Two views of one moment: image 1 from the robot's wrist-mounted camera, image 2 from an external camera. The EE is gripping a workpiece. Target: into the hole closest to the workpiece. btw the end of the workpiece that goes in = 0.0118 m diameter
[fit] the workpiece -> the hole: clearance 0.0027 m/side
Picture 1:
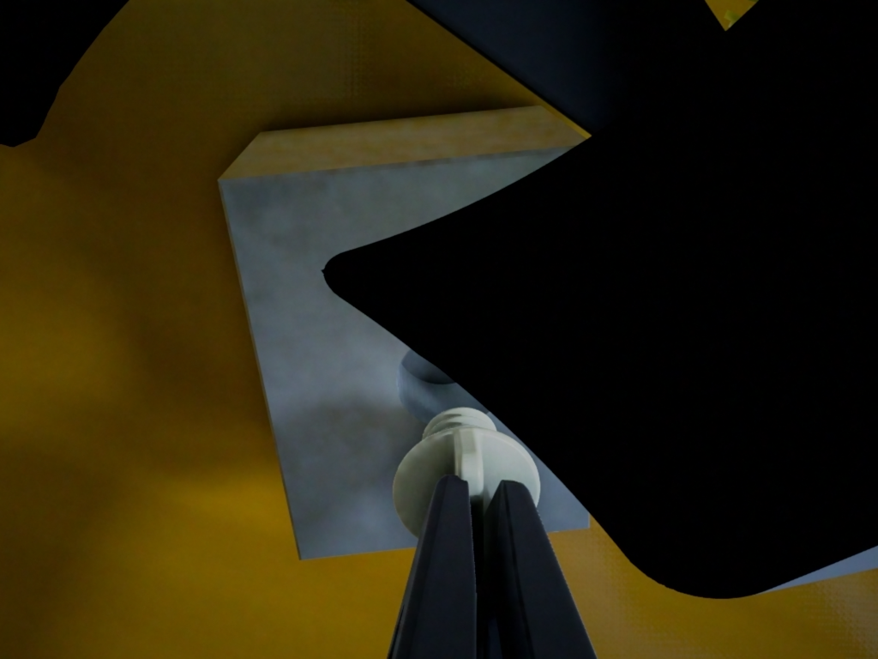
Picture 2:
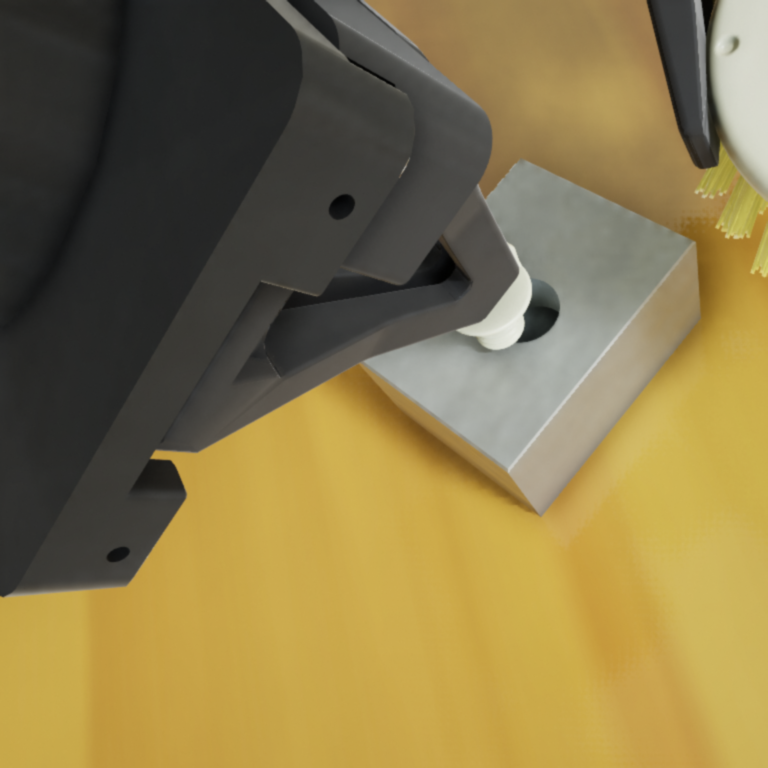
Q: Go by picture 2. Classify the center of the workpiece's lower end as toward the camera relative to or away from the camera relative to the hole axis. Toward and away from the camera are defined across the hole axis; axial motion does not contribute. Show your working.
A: Picture 2: leading end at (500, 329), hole at (523, 309)
Picture 1: leading end at (460, 435), hole at (450, 381)
Let g be the gap along the axis, d the offset away from picture 2's camera, and s the offset to the right in picture 2
s ≈ -6.6 mm
In picture 2 it looks -2.0 mm out along the axis: 0.52 g + 0.86 d + 0.03 s = -2.0
In picture 1 it looks 8.6 mm out along the axis: 0.49 g - 0.47 d - 0.73 s = 8.6
Solving: g = 3.6 mm, d = -4.3 mm
Answer: Toward
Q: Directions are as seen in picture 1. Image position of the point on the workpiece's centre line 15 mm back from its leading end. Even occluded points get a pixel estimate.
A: (468, 492)
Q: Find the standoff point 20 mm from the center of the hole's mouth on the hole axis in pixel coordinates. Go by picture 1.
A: (463, 455)
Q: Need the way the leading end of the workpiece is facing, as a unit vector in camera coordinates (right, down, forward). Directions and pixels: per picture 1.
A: [-0.05, -0.39, 0.92]
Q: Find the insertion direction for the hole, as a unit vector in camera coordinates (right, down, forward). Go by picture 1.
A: [-0.07, -0.42, 0.90]
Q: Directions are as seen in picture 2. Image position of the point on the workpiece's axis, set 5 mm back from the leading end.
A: (495, 318)
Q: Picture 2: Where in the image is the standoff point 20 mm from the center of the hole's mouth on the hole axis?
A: (503, 266)
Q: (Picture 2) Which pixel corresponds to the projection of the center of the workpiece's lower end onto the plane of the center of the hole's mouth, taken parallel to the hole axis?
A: (504, 336)
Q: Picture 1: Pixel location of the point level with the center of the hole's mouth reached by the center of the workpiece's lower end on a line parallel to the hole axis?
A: (458, 423)
